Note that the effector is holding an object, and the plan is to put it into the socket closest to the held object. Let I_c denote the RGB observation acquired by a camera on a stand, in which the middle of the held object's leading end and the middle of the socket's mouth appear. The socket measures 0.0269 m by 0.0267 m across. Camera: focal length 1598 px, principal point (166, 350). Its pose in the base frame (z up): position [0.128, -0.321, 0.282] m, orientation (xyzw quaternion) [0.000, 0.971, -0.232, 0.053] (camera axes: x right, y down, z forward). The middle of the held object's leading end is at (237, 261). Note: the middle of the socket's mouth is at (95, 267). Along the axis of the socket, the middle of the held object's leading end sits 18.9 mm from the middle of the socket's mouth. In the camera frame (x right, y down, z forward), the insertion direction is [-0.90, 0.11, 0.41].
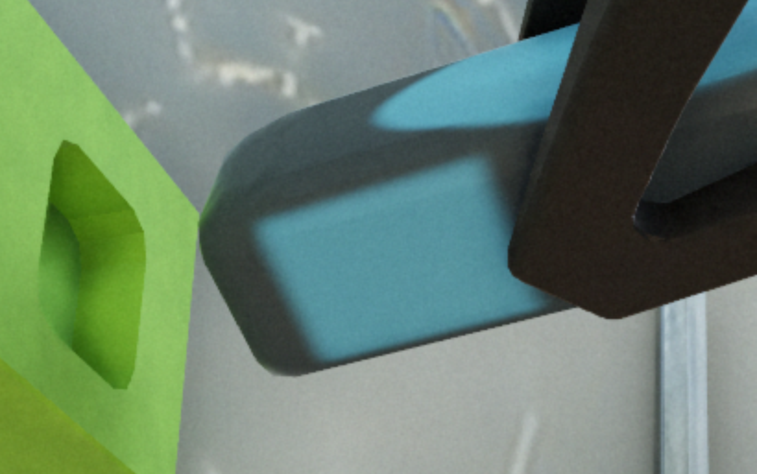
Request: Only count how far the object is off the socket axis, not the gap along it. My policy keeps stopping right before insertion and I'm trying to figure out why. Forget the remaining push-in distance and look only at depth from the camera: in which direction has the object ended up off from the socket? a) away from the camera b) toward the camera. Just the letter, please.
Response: a

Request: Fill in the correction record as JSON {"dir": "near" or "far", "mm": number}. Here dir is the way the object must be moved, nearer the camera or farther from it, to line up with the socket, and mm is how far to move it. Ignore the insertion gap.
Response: {"dir": "near", "mm": 1.3}

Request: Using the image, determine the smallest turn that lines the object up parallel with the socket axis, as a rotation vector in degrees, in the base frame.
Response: [-2, -4, -5]

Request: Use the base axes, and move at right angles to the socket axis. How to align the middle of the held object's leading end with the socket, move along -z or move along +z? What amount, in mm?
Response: +z, 2.1 mm

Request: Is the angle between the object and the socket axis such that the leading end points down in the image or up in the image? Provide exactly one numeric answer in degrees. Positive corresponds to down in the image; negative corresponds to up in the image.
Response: 7

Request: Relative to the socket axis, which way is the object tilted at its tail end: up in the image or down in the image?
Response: Up

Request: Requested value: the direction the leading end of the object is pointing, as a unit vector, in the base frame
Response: [0.92, 0.03, -0.39]

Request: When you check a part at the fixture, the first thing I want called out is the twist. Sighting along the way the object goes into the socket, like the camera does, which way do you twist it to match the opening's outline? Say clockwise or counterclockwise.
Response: counterclockwise

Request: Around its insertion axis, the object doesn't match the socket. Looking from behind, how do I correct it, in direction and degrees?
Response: Counter-clockwise by 27°

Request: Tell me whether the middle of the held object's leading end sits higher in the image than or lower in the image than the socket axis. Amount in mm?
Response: Lower, 2.0 mm

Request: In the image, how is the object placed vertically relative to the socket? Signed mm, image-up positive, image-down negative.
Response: -2.0 mm

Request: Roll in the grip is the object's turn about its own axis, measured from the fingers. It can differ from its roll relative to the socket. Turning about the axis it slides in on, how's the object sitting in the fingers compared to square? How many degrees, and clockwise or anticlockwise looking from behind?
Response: 11 degrees clockwise

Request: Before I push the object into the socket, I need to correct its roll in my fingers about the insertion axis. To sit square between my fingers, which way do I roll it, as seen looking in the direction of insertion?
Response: Counterclockwise

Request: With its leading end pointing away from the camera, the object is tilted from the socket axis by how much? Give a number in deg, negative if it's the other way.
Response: 1

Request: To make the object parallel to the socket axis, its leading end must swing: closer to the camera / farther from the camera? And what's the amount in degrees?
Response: Closer, 1 degree

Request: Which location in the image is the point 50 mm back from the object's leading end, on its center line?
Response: (641, 148)

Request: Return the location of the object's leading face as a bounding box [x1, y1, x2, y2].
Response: [180, 143, 287, 385]

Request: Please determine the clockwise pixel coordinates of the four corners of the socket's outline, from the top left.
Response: (58, 122), (149, 228), (130, 404), (31, 312)

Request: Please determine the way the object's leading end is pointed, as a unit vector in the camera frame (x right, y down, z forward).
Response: [-0.87, 0.23, 0.43]

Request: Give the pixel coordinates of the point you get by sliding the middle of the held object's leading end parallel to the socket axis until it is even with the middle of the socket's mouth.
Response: (102, 281)

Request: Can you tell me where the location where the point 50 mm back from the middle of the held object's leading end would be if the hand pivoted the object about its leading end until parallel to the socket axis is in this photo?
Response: (652, 200)
